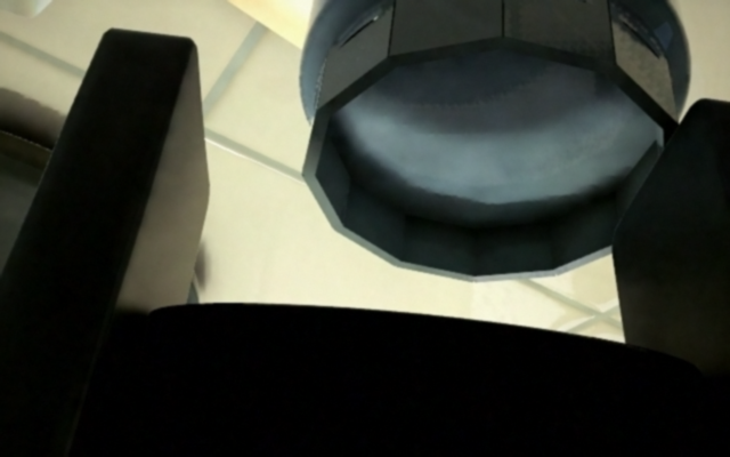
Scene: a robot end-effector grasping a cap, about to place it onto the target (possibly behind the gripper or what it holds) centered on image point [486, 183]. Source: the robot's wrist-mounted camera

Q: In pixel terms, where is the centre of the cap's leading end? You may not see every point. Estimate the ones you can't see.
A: [415, 349]

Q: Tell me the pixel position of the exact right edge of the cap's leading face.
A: [689, 376]

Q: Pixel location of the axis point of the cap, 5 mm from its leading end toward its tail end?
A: [409, 410]

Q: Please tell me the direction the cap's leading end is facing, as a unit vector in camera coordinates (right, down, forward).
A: [0.11, -0.96, 0.24]

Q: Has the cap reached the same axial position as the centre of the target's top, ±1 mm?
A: No

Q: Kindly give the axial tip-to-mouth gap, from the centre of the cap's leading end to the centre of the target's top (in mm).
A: 21.3 mm

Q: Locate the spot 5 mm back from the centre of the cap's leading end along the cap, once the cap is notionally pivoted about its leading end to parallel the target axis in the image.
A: [411, 405]

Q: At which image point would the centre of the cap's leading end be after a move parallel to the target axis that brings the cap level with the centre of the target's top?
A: [428, 157]

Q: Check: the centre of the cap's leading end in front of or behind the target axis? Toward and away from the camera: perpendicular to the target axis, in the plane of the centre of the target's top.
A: In front

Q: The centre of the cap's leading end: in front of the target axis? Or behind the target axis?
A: In front

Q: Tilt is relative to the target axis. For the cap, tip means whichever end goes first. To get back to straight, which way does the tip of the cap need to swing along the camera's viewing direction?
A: Away from the camera

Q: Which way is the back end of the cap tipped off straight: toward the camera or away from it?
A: The back end is tipped away from the camera.

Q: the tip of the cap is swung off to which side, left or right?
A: right

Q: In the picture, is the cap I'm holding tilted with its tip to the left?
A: No
